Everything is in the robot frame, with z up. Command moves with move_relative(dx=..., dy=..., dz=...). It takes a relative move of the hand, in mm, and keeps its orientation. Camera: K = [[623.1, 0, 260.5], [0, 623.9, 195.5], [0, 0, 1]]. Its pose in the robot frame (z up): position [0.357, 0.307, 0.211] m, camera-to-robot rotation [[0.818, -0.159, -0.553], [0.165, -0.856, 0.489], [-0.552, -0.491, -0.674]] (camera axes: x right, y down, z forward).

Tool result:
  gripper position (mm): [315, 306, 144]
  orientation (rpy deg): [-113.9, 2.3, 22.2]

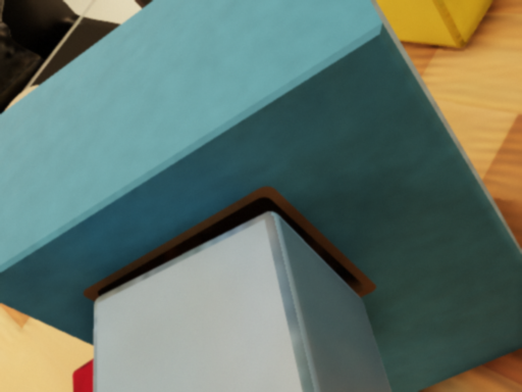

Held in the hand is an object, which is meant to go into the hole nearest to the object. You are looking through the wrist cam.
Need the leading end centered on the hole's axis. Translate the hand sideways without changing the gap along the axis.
move_relative(dx=-1, dy=0, dz=-2)
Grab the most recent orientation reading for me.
[-113.9, 2.3, 22.2]
